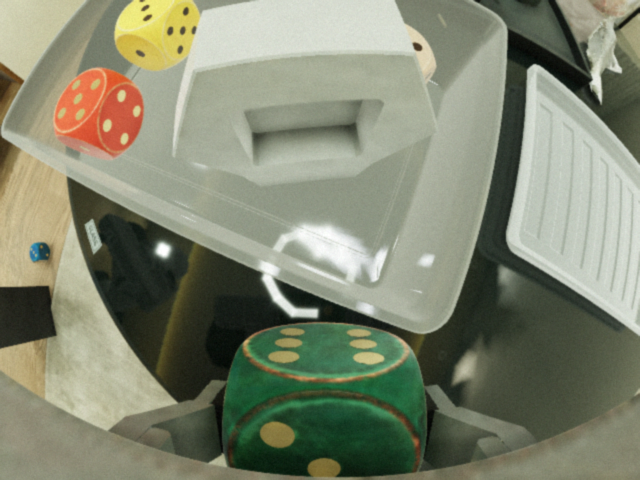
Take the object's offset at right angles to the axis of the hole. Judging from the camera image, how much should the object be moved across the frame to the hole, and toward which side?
1.3 mm toward the right
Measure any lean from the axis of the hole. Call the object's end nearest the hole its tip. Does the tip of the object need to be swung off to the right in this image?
No.
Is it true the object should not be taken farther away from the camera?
No
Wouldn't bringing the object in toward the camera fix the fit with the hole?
No
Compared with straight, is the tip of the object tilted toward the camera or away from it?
The tip is tilted 4.7° toward the camera.
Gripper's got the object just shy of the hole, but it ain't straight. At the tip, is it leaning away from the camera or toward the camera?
Toward
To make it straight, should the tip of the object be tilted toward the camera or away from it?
The tip should be tilted 4.7° away from the camera.
